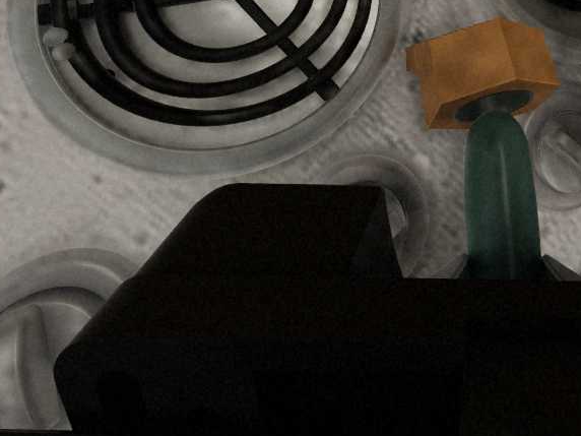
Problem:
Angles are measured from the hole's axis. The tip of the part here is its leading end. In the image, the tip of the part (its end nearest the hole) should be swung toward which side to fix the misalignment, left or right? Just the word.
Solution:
left
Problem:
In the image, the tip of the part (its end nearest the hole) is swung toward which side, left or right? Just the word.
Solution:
right
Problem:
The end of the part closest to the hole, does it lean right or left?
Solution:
It leans right.
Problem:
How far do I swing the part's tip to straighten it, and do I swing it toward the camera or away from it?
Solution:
6°, away from the camera
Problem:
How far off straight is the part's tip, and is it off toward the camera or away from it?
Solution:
6°, toward the camera
